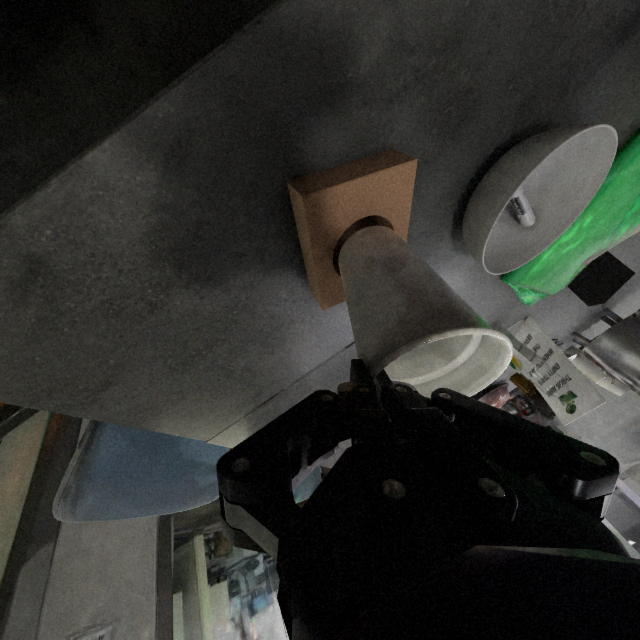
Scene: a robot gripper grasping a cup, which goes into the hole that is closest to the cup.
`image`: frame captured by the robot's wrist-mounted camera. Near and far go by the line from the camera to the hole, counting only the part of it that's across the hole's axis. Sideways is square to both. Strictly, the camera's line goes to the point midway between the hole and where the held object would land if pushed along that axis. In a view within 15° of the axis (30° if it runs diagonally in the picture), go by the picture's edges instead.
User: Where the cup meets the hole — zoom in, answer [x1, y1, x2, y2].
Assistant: [330, 190, 600, 460]
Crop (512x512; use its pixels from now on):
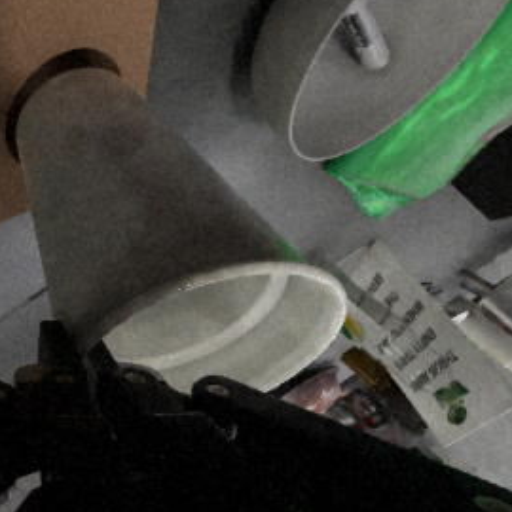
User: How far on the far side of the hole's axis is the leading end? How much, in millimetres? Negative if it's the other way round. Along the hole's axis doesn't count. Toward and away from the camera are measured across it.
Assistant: 0
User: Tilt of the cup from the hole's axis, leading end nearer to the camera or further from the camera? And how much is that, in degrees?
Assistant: further, 12°
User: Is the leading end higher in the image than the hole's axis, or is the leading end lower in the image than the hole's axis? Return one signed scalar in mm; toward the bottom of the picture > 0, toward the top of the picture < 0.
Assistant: 0
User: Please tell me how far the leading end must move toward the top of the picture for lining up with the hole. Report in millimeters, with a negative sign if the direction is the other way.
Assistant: 0
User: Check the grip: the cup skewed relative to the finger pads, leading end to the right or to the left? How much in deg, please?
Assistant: left, 7°
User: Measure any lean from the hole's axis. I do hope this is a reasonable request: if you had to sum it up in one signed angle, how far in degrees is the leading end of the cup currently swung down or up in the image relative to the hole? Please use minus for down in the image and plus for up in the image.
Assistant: +11°
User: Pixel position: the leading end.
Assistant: (75, 124)
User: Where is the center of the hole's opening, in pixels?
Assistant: (65, 115)
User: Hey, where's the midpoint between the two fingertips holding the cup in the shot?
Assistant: (64, 347)
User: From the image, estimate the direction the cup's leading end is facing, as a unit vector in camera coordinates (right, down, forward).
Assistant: [-0.14, -0.70, 0.70]
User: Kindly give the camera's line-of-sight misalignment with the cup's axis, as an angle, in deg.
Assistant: 36°
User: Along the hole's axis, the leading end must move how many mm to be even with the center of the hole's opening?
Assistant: 11 mm
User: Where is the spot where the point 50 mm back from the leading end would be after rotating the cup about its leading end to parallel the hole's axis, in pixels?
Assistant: (131, 177)
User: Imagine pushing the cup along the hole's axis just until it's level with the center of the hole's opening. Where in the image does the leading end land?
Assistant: (64, 115)
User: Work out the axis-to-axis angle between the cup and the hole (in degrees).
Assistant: 16°
